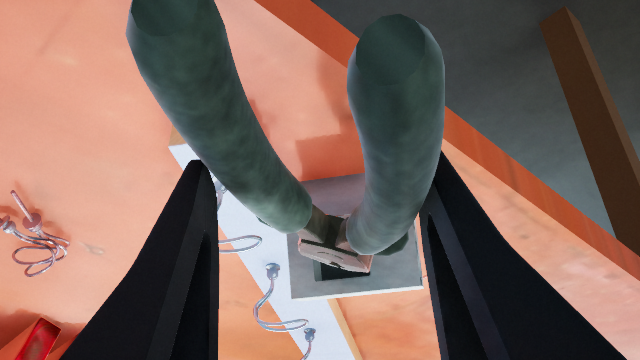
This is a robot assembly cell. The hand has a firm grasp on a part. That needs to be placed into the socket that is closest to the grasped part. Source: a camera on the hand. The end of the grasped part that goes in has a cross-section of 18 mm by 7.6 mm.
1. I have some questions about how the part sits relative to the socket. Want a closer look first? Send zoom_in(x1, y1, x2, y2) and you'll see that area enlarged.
zoom_in(270, 210, 410, 350)
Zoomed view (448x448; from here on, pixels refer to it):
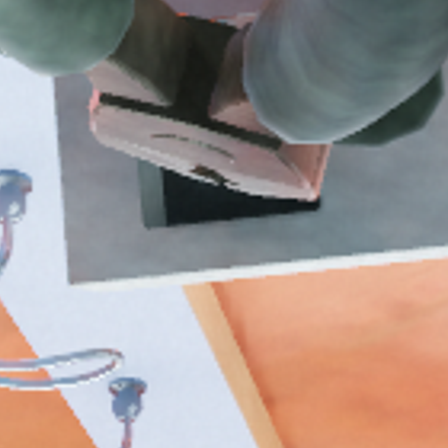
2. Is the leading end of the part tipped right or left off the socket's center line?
Left
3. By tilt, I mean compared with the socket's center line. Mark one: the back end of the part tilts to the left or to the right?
right
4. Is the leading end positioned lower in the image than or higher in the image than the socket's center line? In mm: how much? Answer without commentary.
0 mm
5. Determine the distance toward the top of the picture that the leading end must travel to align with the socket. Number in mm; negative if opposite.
0
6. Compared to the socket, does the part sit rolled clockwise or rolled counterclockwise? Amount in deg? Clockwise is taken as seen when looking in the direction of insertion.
21 deg clockwise
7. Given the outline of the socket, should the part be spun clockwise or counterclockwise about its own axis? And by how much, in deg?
21 deg counterclockwise
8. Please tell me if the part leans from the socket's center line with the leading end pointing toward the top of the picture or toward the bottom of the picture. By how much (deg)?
4 deg down
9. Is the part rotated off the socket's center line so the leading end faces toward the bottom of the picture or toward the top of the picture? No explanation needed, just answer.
Down
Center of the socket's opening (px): [227, 171]
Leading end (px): [228, 168]
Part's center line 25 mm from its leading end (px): [218, 131]
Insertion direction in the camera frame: [0.20, 0.23, 0.95]
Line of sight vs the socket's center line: 11 deg
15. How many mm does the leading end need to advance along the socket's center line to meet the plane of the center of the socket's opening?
Can't tell exactly from nearly end-on: probably 0 to 5 mm. A side view would settle it.
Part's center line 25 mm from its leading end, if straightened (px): [191, 147]
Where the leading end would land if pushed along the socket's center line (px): [230, 170]
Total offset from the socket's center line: 0 mm
